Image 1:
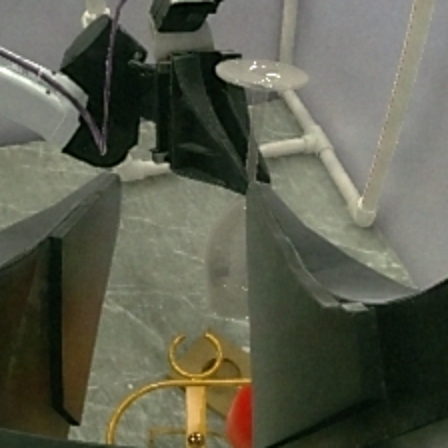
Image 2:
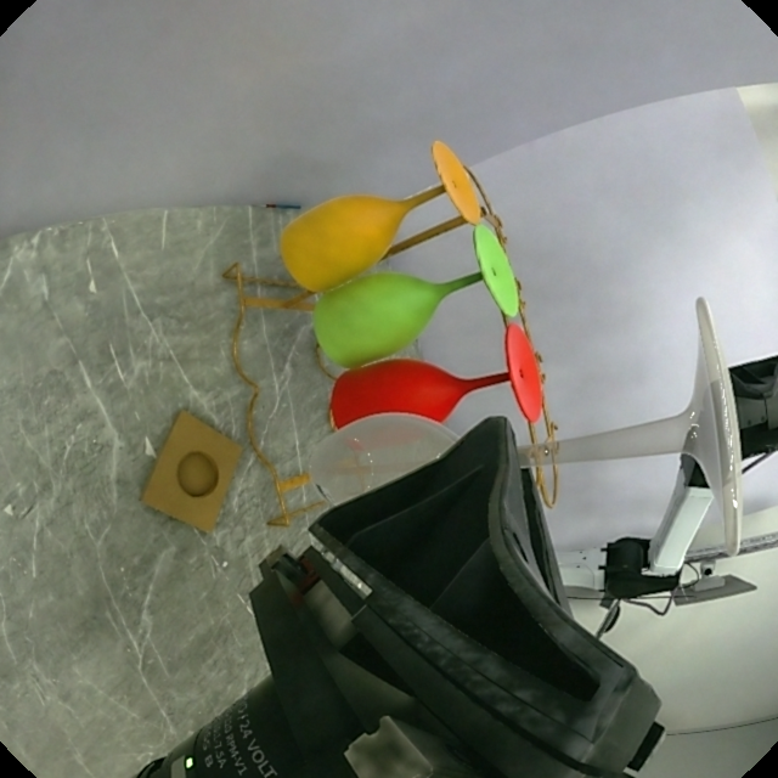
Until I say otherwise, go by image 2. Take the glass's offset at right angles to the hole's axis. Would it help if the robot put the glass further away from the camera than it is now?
No
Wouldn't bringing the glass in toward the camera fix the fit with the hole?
Yes
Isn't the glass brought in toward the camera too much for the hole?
No
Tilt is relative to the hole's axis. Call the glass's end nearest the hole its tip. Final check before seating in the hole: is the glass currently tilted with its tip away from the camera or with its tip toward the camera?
It is tilted with its tip 18° away from the camera.
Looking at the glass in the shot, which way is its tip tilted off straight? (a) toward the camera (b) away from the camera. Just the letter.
b
